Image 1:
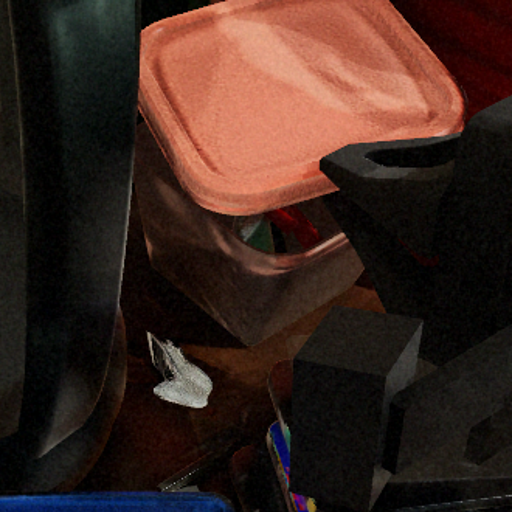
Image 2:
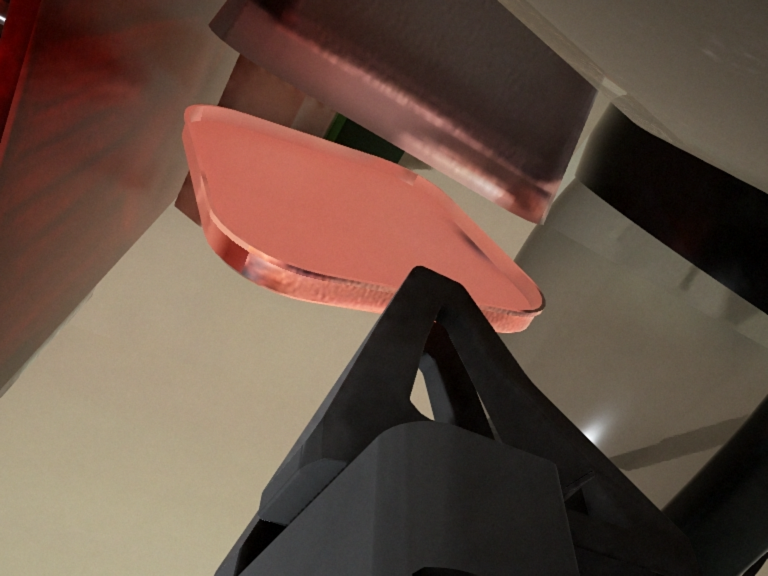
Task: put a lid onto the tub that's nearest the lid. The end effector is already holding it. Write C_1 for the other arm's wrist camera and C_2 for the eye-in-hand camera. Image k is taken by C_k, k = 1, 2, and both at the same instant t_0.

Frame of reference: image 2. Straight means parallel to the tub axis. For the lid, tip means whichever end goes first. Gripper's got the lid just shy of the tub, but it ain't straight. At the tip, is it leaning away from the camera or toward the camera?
Toward
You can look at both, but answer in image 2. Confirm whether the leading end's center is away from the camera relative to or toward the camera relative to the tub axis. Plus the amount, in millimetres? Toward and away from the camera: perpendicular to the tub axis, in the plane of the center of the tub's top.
toward, 2.8 mm
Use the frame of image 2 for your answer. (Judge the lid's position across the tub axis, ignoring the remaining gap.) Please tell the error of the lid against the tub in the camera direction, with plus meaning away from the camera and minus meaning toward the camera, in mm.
-2.8 mm
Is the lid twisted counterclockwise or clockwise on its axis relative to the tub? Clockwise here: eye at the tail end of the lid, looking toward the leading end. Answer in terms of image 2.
clockwise
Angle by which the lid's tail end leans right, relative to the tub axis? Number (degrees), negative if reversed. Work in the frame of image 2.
+6
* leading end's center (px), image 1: (285, 96)
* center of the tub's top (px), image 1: (277, 153)
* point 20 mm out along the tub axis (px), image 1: (288, 104)
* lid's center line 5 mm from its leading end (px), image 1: (287, 83)
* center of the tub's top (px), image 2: (384, 107)
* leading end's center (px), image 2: (361, 198)
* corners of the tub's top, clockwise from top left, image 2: (186, 24), (262, 14), (483, 149), (564, 244)
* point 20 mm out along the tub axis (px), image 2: (353, 164)
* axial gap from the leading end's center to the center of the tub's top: 27.4 mm
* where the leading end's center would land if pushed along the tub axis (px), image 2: (406, 122)
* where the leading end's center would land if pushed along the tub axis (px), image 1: (270, 165)
